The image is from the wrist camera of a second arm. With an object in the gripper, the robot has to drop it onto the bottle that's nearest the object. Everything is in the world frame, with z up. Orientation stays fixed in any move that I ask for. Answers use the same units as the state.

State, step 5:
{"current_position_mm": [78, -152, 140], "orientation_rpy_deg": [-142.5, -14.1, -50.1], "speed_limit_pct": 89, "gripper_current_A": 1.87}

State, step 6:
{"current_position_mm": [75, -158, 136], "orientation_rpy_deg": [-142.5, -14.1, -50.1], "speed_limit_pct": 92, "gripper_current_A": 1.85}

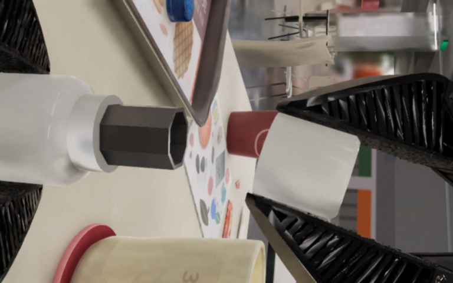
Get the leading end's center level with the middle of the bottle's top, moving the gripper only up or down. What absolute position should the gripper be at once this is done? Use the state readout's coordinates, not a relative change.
[75, -158, 106]
